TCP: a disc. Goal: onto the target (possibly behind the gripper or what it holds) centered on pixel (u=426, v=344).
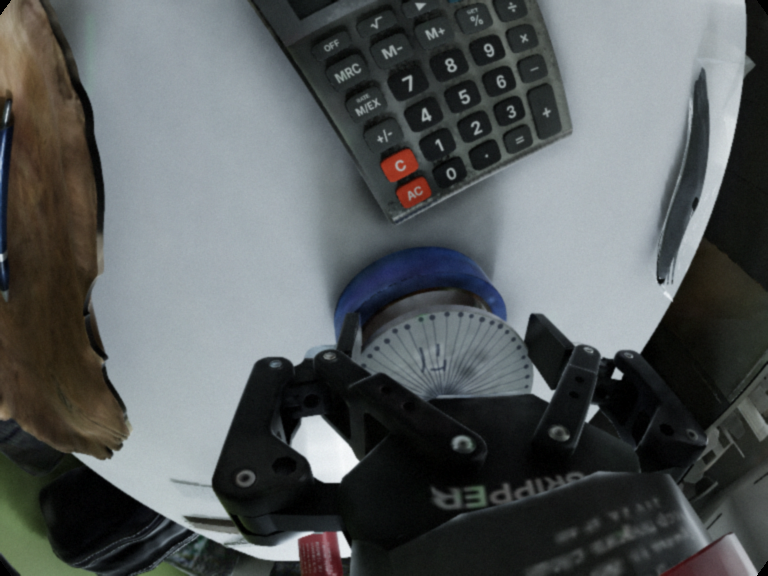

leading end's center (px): [440, 390]
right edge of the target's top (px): [507, 312]
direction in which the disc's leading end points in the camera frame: [0.00, -0.33, 0.94]
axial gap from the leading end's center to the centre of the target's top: 21 mm
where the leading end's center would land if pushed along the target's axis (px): [430, 362]
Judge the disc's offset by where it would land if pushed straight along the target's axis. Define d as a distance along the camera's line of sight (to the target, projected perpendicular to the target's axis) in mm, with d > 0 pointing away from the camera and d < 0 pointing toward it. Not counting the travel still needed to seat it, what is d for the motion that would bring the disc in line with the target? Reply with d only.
-16
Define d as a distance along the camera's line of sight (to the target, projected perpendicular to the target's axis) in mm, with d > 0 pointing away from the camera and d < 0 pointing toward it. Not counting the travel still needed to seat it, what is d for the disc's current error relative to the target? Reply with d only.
16
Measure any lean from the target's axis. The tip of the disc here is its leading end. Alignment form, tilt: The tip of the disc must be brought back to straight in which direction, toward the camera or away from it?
The tip must be brought back 20° toward the camera.
